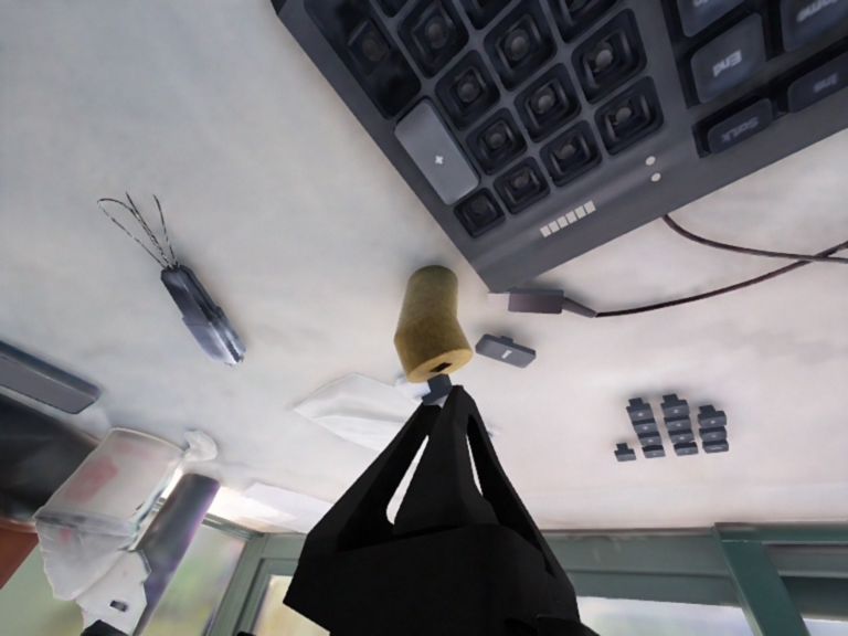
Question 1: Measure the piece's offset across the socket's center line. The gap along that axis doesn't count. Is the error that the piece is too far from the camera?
Yes
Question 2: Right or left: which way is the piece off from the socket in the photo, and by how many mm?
Left, 3.2 mm
